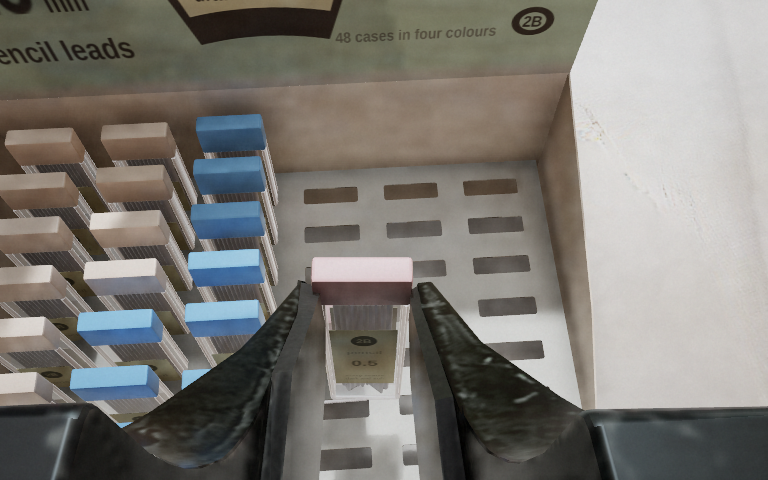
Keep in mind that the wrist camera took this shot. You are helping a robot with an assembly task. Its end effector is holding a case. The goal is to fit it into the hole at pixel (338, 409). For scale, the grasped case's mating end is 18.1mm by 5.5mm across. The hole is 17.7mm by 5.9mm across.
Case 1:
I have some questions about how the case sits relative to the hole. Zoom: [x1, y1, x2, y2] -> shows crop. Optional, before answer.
[250, 260, 470, 480]
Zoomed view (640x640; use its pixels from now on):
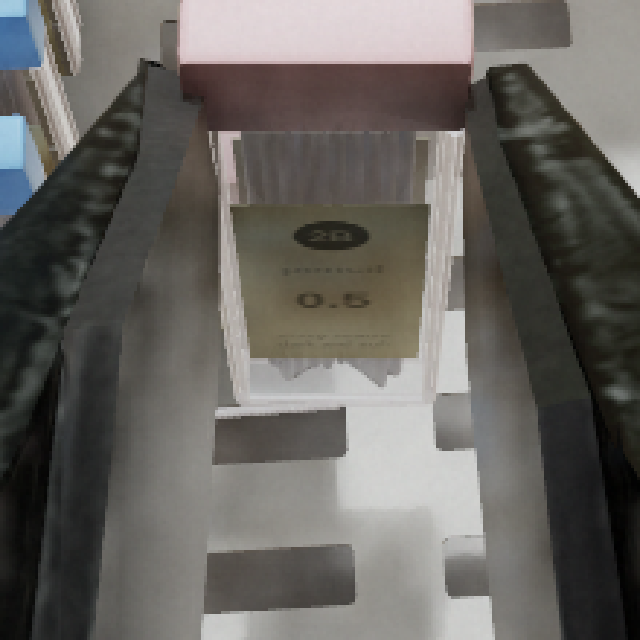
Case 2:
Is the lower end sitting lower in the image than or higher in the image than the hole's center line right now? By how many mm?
higher, 0.2 mm
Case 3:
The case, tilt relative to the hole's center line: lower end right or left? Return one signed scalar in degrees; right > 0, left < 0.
-1
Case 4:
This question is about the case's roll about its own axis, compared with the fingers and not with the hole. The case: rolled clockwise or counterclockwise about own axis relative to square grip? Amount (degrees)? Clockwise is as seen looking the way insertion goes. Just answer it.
clockwise, 1 deg
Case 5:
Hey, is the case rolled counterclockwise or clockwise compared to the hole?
clockwise
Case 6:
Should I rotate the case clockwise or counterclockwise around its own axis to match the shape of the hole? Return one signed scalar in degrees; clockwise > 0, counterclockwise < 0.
-3
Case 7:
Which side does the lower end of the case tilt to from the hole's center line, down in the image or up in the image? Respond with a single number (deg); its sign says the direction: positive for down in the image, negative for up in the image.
+1
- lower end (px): (335, 378)
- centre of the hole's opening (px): (257, 433)
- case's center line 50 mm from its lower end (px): (330, 169)
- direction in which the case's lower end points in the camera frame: [-0.01, 0.47, 0.88]
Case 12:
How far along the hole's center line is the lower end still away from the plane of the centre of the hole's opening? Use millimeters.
Unclear from nearly end-on: roughly 9 to 33 mm. A side view would help.
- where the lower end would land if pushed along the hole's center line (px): (339, 431)
